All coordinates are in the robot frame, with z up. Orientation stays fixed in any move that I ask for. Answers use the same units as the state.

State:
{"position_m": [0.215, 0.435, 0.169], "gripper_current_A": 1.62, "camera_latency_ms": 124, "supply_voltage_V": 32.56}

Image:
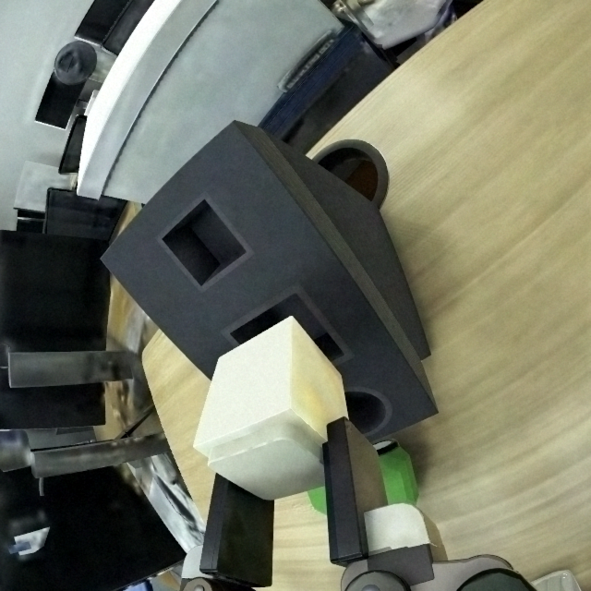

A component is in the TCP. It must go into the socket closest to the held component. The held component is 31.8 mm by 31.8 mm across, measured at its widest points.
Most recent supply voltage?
32.56 V
